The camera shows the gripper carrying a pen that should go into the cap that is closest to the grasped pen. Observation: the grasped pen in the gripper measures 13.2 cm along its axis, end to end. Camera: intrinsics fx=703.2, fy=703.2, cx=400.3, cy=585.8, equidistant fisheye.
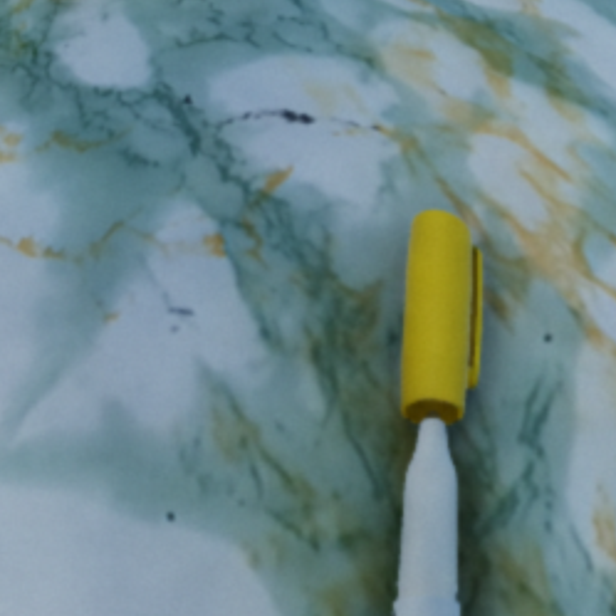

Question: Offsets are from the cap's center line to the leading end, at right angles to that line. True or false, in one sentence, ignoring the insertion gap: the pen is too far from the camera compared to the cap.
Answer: False, it is not too far from the camera.
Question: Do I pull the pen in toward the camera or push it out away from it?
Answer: Push it out away from the camera, 2.0 mm.
